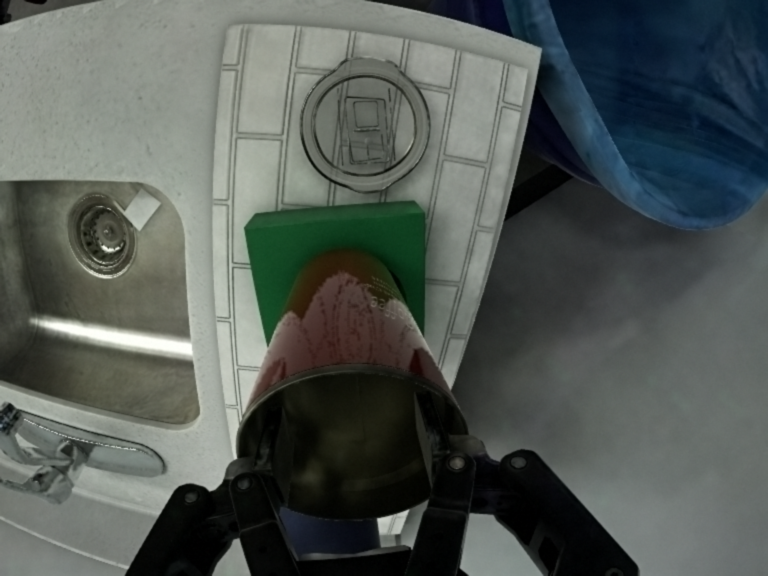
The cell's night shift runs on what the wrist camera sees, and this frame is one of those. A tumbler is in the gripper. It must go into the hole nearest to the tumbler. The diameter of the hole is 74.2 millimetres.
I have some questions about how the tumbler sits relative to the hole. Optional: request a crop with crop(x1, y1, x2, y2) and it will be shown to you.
crop(110, 80, 550, 520)
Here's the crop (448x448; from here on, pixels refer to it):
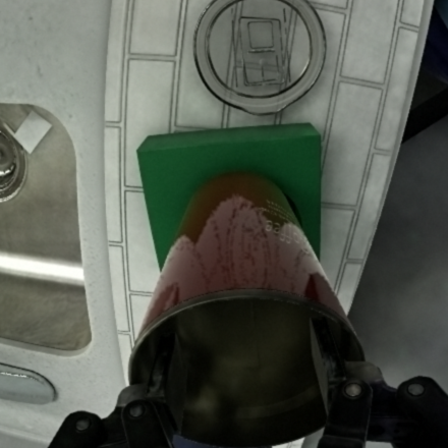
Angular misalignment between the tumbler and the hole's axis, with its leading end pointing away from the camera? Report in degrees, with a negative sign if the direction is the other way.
1
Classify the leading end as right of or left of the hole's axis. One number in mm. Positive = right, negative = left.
-6.3
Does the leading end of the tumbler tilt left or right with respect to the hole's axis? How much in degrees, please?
0°
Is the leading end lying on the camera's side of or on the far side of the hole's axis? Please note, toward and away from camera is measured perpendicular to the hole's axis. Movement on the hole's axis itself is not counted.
Camera's side
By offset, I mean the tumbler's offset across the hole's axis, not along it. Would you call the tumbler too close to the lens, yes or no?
Yes
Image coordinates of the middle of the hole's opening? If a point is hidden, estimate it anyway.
(248, 232)
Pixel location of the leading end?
(238, 219)
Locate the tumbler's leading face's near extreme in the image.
(234, 170)
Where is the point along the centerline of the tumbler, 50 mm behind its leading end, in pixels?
(240, 258)
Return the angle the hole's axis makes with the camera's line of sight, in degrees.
28°
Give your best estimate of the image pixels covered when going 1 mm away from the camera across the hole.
1.3
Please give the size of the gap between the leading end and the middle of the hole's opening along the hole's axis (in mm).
3.5 mm
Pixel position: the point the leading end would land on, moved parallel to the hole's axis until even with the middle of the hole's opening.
(238, 217)
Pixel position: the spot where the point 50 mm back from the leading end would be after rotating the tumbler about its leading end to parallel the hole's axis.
(240, 260)
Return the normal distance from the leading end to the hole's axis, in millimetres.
13.5 mm
